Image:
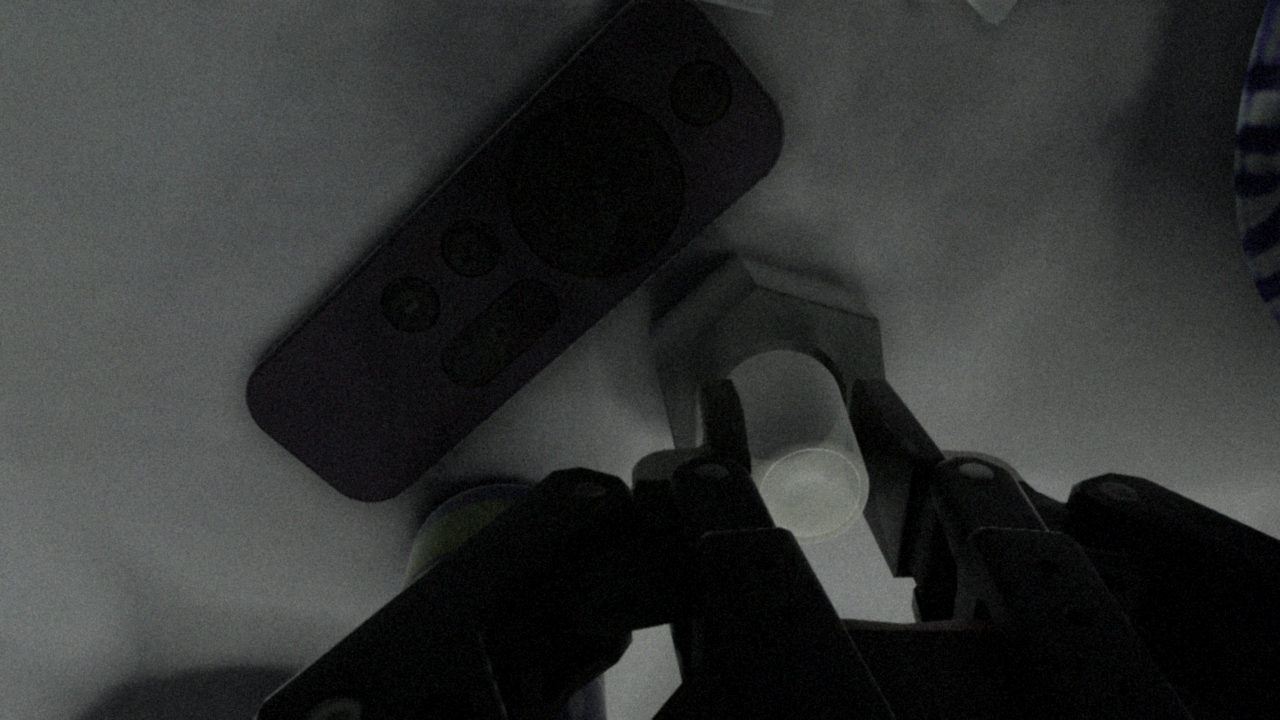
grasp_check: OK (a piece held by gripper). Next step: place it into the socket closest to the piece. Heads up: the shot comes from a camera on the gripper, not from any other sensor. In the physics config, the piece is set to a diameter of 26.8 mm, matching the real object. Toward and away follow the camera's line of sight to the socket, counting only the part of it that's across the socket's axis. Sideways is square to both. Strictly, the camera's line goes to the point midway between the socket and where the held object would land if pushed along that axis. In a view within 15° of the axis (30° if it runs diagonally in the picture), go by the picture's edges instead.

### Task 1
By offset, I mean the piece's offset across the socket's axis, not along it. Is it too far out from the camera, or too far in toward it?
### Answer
Too far in toward the camera, 2.1 mm.

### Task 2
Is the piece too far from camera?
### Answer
No

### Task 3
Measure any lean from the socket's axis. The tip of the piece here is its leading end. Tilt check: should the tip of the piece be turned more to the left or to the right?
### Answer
left

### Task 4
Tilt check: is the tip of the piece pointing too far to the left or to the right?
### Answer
right
